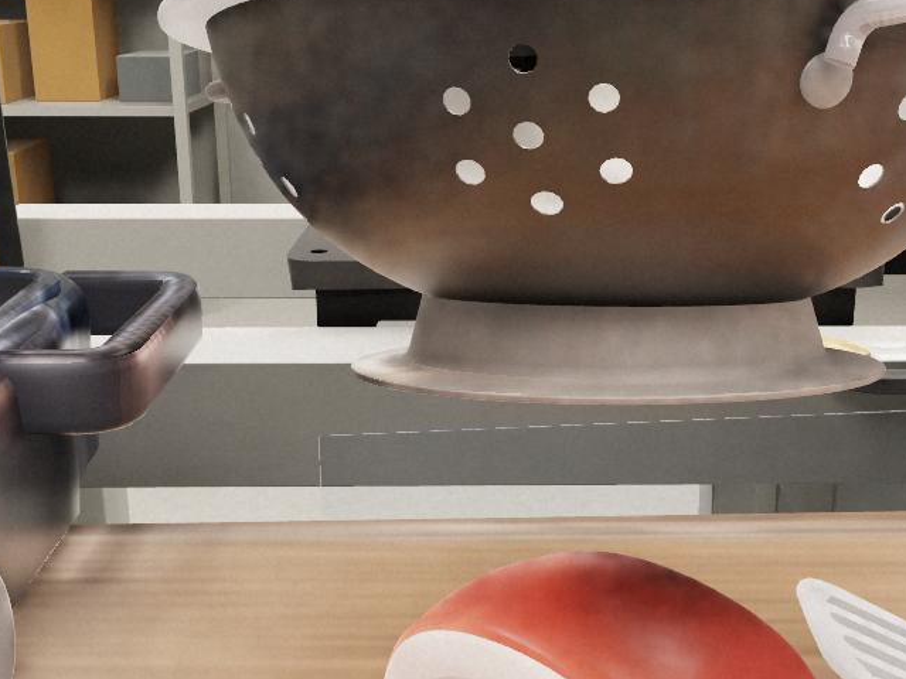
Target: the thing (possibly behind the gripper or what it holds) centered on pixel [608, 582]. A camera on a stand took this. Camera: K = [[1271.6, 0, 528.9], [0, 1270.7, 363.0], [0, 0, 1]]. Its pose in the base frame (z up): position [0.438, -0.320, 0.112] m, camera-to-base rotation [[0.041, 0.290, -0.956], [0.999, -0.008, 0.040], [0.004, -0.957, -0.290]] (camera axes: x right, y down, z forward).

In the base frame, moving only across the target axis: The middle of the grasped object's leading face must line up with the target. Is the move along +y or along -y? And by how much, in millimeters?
0.1 mm +y

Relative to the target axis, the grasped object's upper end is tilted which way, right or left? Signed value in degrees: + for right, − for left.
-1

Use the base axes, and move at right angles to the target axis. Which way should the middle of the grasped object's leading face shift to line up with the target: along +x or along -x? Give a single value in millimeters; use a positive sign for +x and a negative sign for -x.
-2.4

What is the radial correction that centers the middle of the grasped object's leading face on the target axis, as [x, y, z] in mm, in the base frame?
[-2.4, 0.1, 0.0]

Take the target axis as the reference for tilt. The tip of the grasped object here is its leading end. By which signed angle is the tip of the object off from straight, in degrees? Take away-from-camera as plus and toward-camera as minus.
-10°

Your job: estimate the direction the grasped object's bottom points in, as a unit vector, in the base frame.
[0.18, -0.01, -0.98]

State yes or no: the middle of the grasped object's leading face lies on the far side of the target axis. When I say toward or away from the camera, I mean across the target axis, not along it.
No

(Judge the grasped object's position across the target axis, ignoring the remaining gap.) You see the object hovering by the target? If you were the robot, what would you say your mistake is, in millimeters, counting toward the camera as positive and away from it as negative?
+2.4 mm

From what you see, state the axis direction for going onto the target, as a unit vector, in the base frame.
[0.00, 0.00, -1.00]

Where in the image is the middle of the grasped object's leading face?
[614, 369]

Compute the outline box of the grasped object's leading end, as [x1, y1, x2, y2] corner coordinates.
[350, 343, 884, 408]

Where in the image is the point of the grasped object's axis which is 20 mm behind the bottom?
[616, 194]

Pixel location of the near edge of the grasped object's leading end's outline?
[612, 408]

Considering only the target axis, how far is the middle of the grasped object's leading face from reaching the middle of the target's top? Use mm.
28.4 mm

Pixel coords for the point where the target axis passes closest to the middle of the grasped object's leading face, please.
[613, 363]

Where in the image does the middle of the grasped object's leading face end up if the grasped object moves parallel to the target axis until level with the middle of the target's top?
[608, 591]
